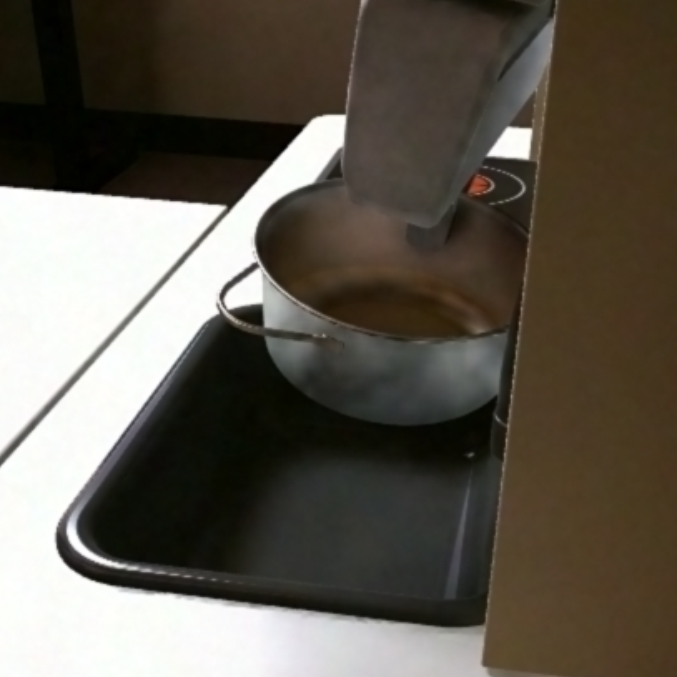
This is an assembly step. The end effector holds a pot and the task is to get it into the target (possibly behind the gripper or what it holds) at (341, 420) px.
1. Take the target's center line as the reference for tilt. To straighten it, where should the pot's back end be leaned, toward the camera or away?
It should be leaned away from the camera.
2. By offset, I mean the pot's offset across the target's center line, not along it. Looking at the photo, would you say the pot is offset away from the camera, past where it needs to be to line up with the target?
Yes
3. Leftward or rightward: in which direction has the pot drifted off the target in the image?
Rightward
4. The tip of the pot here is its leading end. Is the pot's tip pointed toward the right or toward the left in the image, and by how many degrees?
Toward the left, 5°
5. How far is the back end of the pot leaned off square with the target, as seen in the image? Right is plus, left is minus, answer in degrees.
5°
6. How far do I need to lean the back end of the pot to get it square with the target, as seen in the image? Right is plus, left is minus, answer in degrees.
-5°
